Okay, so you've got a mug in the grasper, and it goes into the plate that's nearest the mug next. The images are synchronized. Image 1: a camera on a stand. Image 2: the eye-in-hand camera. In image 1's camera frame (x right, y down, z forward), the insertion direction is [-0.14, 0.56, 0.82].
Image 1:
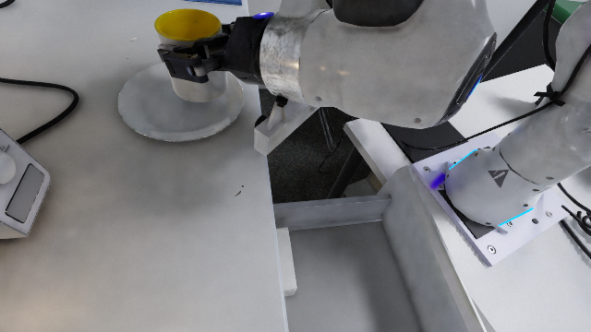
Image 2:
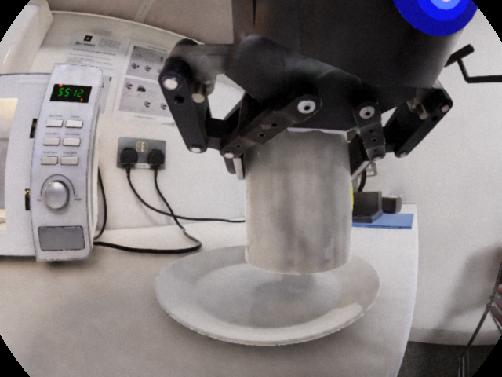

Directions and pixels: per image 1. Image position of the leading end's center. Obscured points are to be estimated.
[201, 85]
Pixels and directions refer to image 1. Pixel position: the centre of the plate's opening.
[184, 95]
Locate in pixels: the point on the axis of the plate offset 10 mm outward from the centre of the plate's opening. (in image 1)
[183, 90]
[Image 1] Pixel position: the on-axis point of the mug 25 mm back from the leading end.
[198, 71]
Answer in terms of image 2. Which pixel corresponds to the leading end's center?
[298, 256]
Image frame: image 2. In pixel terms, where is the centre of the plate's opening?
[267, 270]
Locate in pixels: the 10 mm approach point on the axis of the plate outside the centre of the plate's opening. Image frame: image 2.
[267, 259]
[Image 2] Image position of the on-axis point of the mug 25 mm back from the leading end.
[298, 225]
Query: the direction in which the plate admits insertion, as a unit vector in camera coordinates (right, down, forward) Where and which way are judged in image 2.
[0.03, 1.00, -0.03]
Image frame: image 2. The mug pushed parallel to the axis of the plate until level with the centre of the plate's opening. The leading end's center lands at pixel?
[297, 275]
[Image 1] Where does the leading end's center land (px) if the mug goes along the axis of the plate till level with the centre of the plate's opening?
[202, 93]
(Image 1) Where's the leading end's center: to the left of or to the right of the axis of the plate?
Right
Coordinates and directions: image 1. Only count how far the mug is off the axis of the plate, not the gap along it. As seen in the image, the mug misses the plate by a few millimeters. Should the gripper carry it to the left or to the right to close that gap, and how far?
To the left, 28.4 mm
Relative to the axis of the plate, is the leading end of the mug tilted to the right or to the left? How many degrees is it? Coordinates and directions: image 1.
Right, 1.0°
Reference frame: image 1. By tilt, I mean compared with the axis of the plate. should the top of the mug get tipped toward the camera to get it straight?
yes
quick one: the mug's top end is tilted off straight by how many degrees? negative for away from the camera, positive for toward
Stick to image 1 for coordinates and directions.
-2.3°
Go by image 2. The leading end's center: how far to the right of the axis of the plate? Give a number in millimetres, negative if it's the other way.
25.1
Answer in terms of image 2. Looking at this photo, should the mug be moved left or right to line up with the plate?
It should be moved left.
